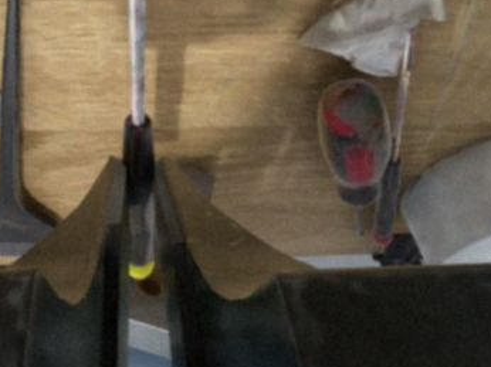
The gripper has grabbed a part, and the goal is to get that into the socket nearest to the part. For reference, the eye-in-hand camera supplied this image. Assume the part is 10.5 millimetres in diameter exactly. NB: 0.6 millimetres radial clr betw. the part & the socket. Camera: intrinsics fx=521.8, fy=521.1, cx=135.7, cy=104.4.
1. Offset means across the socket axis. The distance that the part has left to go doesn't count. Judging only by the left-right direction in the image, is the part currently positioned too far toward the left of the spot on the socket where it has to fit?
Yes
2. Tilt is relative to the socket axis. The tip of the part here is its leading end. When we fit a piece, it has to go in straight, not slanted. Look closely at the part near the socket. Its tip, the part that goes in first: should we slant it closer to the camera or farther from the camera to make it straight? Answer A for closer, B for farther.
A
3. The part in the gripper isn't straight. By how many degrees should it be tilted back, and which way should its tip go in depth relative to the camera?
2.6°, tip toward the camera
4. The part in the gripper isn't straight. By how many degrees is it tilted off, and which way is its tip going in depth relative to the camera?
2.6°, tip away from the camera
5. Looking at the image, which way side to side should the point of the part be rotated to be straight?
Left
